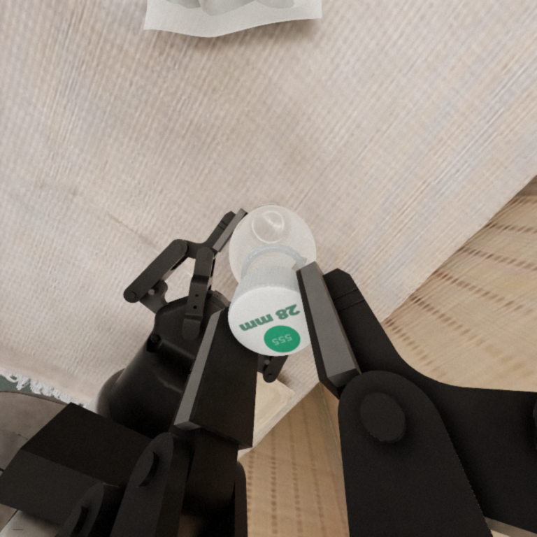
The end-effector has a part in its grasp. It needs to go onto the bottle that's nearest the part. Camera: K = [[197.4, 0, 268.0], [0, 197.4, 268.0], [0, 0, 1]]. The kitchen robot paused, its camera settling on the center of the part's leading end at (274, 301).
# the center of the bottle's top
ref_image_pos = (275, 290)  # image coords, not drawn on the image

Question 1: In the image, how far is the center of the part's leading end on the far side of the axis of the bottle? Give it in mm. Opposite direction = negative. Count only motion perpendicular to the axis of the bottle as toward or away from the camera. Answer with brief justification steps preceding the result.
Leading end at (274, 301), bottle at (275, 290)
Gap along the axis ≈ 5.2 mm
Pushed straight on, it lands at (274, 295)
Its miss has a component of 5.1 px away from the camera
Scale that way ≈ 2.23 px/mm
Offset = 5.1 / 2.23 = 2.3 mm
Answer: 2.3

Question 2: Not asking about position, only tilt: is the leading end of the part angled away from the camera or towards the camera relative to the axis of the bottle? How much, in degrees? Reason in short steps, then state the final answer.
If it were straight, the part would be seen about 28° from end-on
It's seen about 36° from end-on
Its rear end leans 36 - 28 = 8° away from the camera, so its leading end points towards the camera
Answer: 8 deg towards
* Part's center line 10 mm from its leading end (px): (272, 318)
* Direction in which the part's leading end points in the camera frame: [0.08, -0.44, 0.89]
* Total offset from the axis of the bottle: 2.3 mm
